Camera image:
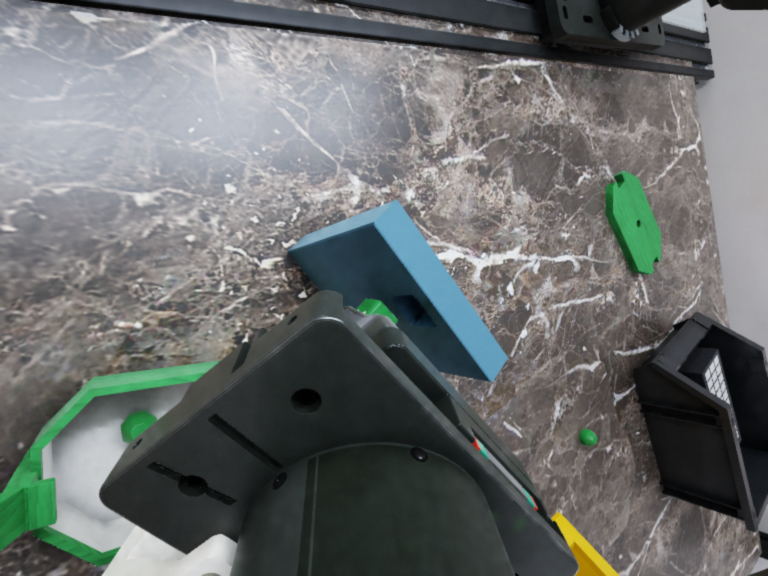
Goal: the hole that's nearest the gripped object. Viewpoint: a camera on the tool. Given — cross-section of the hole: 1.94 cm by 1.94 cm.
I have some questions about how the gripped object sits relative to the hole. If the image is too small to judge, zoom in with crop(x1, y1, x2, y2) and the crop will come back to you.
crop(330, 230, 470, 370)
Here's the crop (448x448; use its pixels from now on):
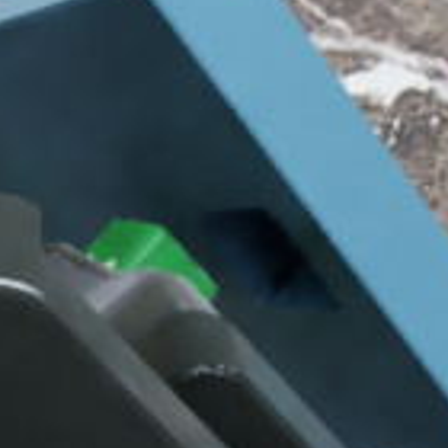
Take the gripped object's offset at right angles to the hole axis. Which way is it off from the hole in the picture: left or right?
Left
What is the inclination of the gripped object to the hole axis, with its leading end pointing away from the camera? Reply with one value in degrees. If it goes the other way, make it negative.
-8.2
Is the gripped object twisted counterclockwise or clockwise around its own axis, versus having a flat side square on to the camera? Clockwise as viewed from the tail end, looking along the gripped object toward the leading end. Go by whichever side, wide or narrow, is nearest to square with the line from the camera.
clockwise
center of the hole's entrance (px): (264, 260)
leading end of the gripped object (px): (168, 251)
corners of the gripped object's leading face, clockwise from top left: (116, 213), (161, 221), (223, 291), (175, 278)
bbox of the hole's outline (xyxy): [187, 207, 346, 311]
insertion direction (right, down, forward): [0.60, -0.67, 0.43]
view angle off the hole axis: 64.3 degrees
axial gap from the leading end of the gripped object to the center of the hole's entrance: 7.3 mm
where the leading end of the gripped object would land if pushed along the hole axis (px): (199, 216)
